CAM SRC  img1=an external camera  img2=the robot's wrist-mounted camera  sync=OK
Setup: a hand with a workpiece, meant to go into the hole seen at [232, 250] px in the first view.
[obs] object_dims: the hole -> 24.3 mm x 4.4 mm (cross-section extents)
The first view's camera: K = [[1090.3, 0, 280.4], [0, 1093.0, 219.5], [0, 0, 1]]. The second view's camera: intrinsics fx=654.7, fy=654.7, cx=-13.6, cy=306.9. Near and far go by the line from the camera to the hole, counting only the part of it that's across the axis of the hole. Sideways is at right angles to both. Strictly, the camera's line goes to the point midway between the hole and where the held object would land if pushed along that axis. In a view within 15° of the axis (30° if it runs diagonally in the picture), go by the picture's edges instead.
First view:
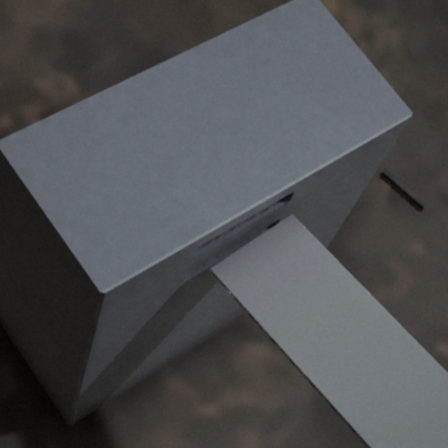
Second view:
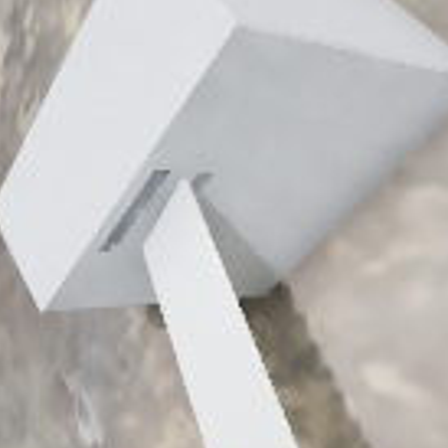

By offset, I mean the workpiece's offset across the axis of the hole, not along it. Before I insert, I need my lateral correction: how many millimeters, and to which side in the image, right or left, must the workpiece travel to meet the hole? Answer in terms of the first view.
4.0 mm, left
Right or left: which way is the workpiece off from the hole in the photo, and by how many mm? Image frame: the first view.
Right, 4.0 mm
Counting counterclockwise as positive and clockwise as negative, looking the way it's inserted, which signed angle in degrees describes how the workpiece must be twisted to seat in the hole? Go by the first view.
-8°
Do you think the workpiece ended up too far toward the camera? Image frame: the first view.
Yes
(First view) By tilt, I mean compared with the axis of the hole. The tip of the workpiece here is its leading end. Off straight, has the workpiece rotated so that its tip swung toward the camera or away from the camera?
Away from the camera
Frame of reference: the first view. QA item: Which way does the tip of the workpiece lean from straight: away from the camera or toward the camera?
The tip leans 15° away from the camera.
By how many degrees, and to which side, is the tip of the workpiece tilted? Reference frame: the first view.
6° to the left
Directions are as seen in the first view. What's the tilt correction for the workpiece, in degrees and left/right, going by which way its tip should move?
6° right
